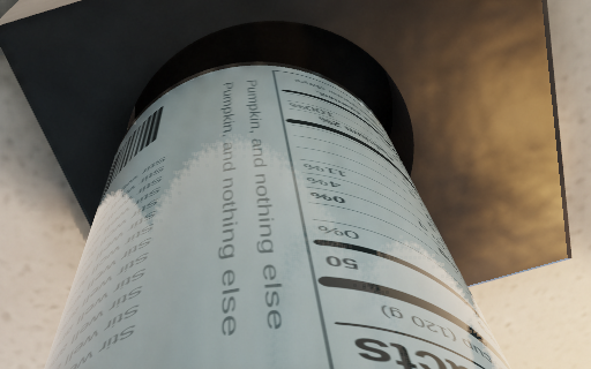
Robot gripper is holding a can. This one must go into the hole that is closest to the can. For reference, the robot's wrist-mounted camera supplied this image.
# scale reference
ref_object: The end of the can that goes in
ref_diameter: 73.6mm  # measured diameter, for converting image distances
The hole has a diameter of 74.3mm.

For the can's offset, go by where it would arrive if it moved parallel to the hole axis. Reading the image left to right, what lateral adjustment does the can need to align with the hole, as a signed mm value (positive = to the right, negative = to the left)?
+4.8 mm
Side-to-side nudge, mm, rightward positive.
4.8 mm
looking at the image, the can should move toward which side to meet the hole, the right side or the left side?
the right side
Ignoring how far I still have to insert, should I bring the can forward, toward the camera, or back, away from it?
I should bring it forward.
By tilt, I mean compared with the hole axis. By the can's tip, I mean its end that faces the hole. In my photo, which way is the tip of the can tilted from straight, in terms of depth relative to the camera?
Away from the camera
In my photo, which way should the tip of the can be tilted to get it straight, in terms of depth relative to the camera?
Toward the camera
